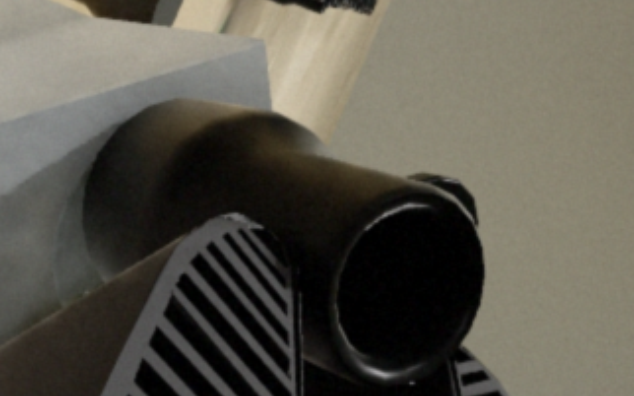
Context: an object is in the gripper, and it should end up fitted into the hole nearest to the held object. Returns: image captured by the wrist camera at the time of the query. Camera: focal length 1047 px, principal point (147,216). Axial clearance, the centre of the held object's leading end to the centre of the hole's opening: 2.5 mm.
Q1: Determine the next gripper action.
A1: Swing the object's tail end 7.4° farther from the camera, pivoting on its leading end. Shift the object 5.6 mm down in the image. Then guide it straight in.
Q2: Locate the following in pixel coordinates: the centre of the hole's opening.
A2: (151,244)
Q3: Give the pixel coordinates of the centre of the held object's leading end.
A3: (182,206)
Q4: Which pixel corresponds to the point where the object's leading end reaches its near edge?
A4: (90,168)
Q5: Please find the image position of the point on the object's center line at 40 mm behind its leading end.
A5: (400,287)
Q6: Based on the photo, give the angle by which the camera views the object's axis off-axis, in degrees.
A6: 30.6°
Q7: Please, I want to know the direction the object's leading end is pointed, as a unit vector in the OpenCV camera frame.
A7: [-0.45, -0.18, 0.87]
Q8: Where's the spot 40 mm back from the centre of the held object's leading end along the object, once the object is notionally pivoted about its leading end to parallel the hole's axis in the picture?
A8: (438,301)
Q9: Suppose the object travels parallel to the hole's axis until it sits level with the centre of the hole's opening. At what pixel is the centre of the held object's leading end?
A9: (170,202)
